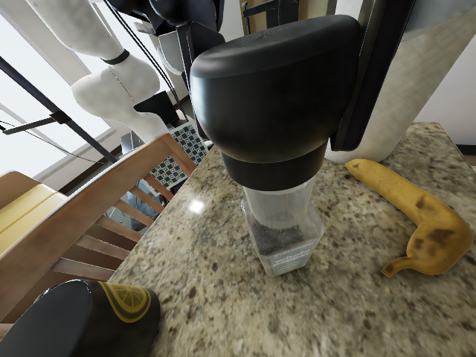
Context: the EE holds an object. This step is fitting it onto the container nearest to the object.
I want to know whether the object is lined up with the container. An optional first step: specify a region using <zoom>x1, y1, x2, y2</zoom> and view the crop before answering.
<zoom>180, 0, 430, 250</zoom>
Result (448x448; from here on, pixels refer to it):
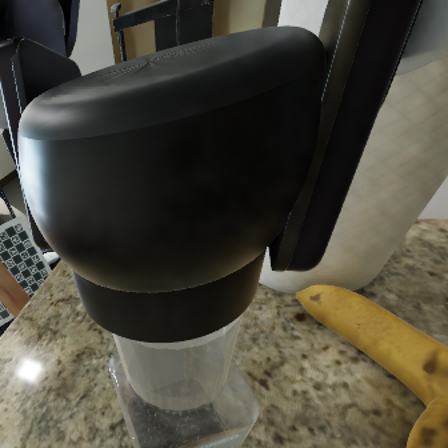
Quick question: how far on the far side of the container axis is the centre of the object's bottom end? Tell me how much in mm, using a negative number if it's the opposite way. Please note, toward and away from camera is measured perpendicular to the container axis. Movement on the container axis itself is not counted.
-1.7
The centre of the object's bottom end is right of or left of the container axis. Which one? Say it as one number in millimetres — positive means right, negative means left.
-2.1
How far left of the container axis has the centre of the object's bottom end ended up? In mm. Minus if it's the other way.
2.1
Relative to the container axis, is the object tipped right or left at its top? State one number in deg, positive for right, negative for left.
1
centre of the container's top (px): (170,293)
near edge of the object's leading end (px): (164,344)
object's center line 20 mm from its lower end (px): (157,206)
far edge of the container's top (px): (166,253)
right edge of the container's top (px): (244,287)
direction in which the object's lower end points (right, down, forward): [0.21, 0.65, 0.73]
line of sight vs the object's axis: 50°
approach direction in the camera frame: [0.23, 0.65, 0.73]
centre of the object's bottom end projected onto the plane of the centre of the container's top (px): (163,297)
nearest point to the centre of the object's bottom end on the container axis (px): (168,270)
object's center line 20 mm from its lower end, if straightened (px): (156,206)
